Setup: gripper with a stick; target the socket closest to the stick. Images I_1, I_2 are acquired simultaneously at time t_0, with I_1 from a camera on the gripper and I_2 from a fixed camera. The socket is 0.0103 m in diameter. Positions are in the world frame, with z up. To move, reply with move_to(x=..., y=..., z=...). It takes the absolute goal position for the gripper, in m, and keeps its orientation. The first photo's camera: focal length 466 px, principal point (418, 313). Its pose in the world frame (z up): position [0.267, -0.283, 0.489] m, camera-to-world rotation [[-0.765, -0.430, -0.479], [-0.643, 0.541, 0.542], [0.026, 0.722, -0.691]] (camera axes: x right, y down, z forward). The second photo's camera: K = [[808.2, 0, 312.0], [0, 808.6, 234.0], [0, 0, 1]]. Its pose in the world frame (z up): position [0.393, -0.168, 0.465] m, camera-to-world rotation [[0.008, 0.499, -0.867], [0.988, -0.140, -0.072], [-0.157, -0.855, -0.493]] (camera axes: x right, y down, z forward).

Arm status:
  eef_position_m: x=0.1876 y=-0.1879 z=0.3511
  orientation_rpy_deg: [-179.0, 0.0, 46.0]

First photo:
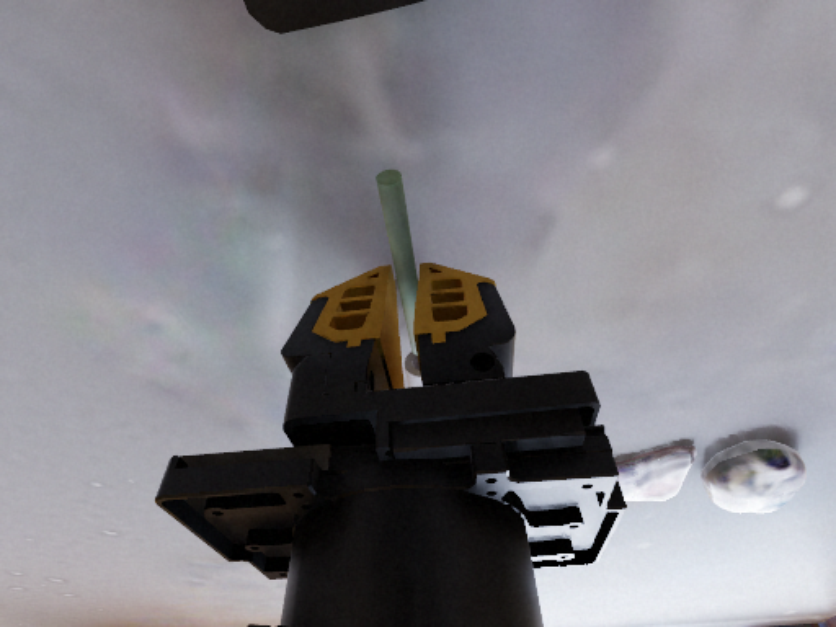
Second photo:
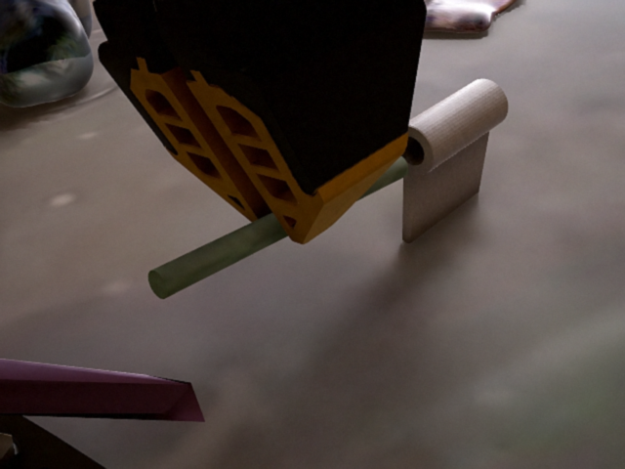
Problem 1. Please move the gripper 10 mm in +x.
move_to(x=0.1976, y=-0.1879, z=0.3511)
